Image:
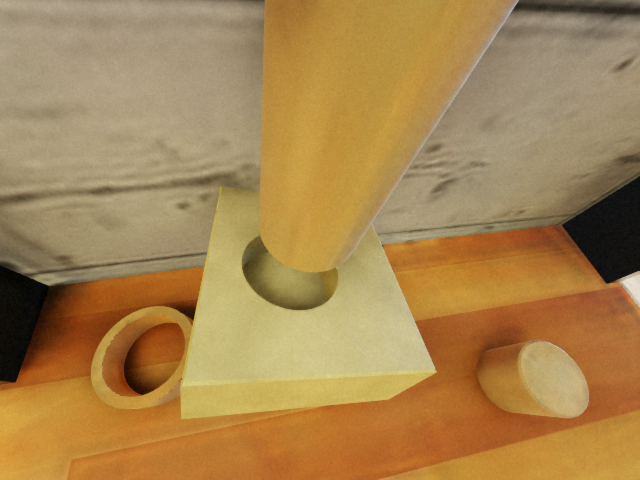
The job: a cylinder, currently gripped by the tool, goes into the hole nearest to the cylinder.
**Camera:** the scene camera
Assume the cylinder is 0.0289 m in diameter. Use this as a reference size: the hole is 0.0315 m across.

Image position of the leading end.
(309, 227)
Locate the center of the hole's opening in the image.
(292, 265)
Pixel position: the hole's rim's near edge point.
(275, 305)
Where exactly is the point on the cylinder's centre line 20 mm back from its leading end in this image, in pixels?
(325, 178)
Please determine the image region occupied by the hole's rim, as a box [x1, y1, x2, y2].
[241, 231, 338, 310]
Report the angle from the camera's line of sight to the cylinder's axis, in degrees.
36
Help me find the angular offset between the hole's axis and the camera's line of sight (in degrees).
42
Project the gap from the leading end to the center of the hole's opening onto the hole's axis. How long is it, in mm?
14 mm
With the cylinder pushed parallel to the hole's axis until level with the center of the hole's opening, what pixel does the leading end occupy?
(295, 258)
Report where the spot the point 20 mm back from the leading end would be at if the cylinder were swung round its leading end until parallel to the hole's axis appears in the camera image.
(335, 168)
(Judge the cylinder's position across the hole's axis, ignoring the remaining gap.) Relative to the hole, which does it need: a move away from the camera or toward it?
toward
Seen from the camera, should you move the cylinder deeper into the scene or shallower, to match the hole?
Shallower
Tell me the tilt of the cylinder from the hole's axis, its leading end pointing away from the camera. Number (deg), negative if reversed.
16
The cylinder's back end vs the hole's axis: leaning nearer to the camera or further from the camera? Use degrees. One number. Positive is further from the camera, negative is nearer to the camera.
-16
